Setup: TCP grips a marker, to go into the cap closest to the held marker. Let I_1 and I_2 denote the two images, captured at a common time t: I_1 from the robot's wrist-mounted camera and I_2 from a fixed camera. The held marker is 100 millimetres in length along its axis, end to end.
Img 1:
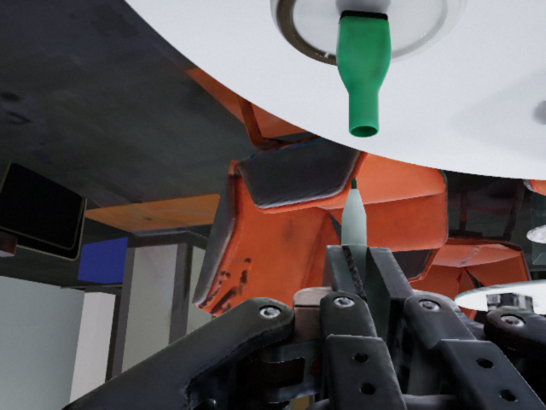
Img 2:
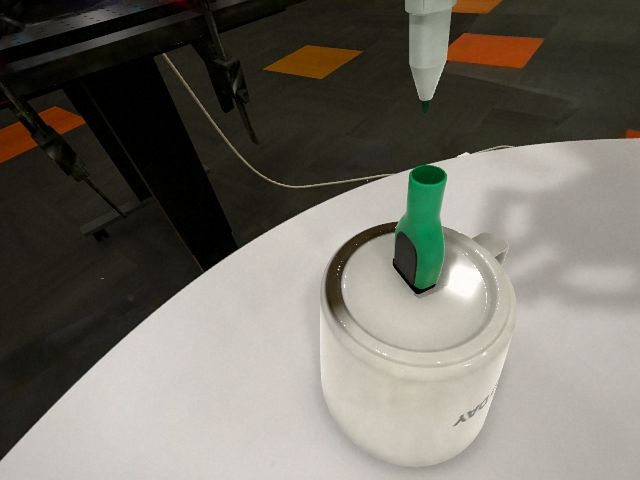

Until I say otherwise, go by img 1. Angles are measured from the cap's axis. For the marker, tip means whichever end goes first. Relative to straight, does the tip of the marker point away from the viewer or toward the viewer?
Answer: toward

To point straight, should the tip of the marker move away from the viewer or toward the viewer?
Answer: away

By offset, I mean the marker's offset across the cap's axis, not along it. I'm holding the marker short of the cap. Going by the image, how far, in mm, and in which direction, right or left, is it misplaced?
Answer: 3.5 mm, left

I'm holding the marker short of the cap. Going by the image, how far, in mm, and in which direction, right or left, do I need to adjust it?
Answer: 3.5 mm, right

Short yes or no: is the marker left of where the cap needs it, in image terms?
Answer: Yes
